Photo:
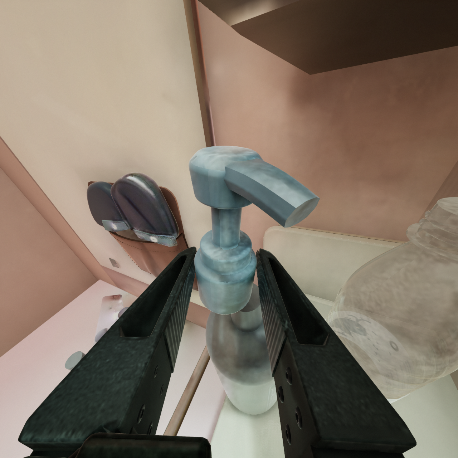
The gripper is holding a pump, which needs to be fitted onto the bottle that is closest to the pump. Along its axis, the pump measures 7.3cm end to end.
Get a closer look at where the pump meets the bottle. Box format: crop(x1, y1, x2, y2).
crop(100, 130, 380, 410)
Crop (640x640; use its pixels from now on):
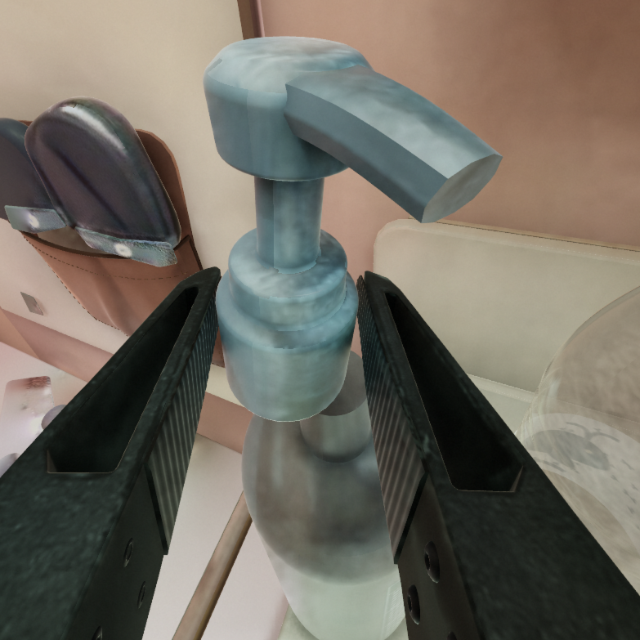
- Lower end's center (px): [286, 362]
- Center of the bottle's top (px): [331, 377]
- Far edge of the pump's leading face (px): [283, 315]
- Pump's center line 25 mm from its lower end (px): [287, 292]
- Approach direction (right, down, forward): [0.10, 0.82, 0.56]
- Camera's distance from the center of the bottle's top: 12.3 cm
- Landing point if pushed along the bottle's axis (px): [295, 413]
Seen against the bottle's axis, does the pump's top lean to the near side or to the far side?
Near side
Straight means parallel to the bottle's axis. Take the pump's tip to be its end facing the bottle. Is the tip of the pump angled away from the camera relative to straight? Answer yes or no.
yes
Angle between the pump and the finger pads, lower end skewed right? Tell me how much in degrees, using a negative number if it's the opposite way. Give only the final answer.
0
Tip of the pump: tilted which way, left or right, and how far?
7° to the left
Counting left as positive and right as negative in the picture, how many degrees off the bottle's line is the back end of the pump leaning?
-7°
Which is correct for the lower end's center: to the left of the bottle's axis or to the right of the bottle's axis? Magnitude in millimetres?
Left, 11.9 mm
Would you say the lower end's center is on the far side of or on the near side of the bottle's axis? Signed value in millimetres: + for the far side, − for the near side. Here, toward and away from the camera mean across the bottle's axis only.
-9.7
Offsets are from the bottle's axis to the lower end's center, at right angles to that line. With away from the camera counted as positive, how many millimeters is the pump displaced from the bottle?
-9.7 mm
